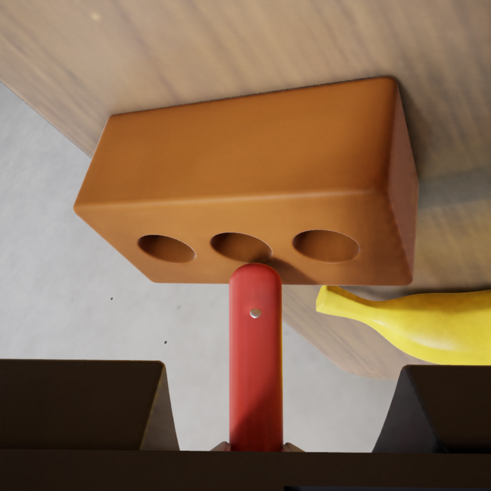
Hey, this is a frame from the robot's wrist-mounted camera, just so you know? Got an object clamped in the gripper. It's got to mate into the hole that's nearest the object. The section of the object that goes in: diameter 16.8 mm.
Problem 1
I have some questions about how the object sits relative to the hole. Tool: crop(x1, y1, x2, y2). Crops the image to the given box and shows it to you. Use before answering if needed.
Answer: crop(100, 160, 380, 440)
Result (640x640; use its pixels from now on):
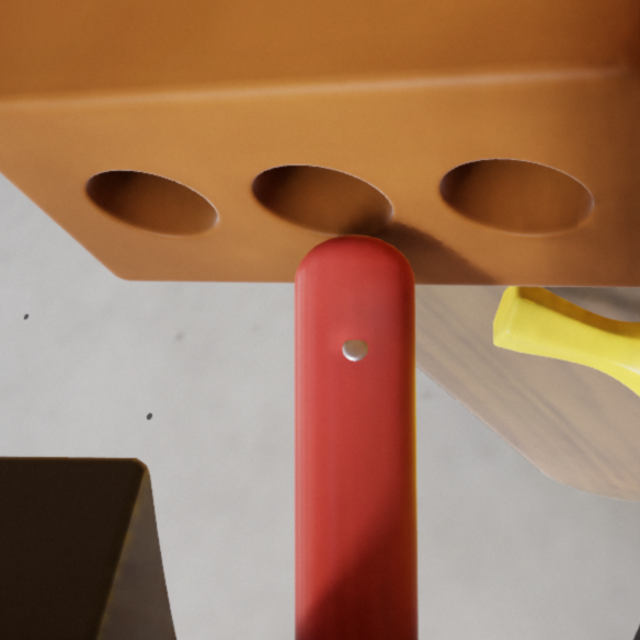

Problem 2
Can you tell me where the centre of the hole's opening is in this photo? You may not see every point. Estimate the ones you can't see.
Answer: (322, 202)

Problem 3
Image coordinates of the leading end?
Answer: (354, 245)

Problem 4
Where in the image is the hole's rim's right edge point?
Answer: (392, 216)

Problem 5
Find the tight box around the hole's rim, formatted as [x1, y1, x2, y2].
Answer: [252, 165, 392, 235]

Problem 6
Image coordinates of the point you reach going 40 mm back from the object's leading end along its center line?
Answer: (355, 528)

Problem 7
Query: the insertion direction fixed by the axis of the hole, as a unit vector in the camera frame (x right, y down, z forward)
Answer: [0.18, -0.87, 0.46]

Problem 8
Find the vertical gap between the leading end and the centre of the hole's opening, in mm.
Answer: 3.4 mm

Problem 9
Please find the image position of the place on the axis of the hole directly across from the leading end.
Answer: (317, 223)

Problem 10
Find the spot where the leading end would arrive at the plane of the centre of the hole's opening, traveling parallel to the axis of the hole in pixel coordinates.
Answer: (358, 224)

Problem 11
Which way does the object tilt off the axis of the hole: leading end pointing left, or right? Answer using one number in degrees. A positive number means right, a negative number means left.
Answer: -10

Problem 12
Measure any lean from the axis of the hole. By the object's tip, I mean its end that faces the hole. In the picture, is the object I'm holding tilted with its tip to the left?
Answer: Yes

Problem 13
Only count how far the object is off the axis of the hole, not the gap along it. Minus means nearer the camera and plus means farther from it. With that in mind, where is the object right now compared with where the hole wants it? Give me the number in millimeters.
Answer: +4.4 mm

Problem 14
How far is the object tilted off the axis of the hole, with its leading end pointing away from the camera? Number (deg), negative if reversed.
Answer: 1

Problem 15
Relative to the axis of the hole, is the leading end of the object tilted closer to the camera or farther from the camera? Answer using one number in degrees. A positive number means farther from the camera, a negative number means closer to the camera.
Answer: 1

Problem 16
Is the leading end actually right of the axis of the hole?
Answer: yes

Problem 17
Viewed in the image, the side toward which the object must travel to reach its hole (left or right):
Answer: Left

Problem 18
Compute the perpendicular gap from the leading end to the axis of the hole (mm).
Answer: 7.1 mm
